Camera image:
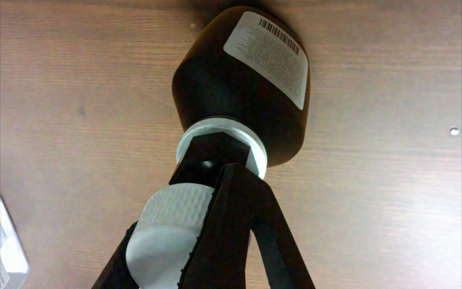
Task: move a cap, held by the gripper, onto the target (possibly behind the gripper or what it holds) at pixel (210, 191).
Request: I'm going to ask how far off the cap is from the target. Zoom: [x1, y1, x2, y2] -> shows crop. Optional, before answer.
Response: [140, 109, 320, 289]
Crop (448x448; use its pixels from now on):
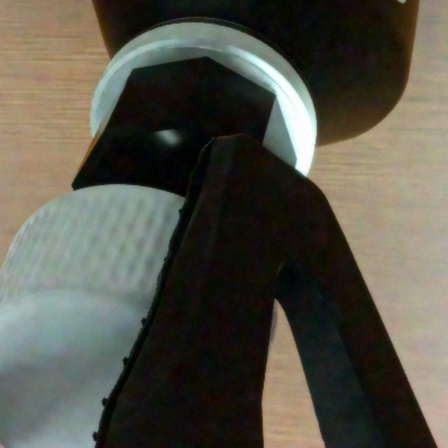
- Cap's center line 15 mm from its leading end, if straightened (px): (105, 395)
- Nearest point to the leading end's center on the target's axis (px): (149, 279)

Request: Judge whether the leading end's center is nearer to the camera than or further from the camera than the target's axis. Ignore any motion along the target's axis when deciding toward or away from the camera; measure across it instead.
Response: Further

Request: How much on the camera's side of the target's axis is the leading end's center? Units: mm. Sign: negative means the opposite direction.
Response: -2.8
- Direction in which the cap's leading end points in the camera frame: [0.17, -0.52, 0.84]
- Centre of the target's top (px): (175, 204)
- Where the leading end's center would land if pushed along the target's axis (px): (167, 221)

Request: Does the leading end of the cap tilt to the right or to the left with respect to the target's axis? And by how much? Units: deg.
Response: 0°

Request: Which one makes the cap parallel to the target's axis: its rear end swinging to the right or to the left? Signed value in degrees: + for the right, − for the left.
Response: 0
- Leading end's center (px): (140, 296)
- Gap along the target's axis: 13.5 mm
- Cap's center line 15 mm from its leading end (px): (106, 393)
